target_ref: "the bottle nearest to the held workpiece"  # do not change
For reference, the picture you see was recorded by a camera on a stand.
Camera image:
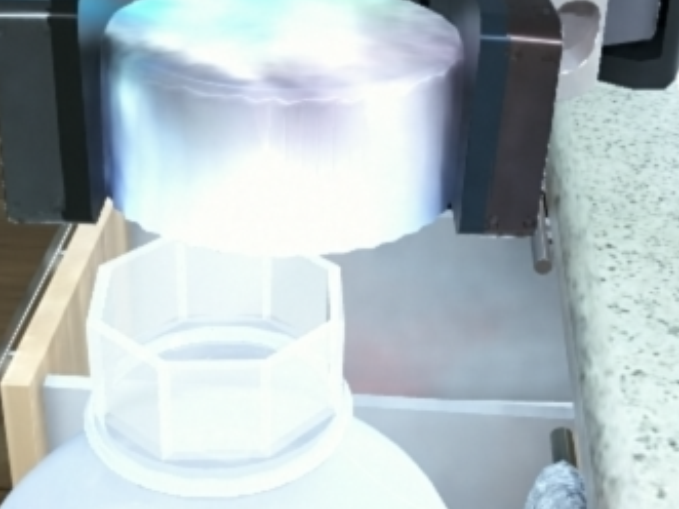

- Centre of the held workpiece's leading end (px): (284, 177)
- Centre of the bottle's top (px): (219, 294)
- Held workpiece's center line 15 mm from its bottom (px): (285, 28)
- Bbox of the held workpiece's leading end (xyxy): [102, 112, 457, 259]
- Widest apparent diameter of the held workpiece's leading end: 355 px
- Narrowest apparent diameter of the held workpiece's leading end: 147 px
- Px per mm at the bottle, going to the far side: 5.2
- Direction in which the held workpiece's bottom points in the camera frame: [-0.08, 0.89, 0.45]
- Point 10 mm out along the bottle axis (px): (217, 215)
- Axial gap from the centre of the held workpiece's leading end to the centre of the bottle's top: 18.6 mm
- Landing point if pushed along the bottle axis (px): (282, 332)
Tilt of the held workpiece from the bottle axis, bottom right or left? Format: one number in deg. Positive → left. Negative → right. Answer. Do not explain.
0
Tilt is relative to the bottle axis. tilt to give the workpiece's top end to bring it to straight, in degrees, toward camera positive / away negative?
+4°
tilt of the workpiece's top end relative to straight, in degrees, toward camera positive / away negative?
-4°
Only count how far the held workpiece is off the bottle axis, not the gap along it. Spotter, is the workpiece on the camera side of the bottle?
Yes
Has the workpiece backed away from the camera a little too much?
No
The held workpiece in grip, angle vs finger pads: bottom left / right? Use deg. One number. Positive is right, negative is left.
1
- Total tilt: 4°
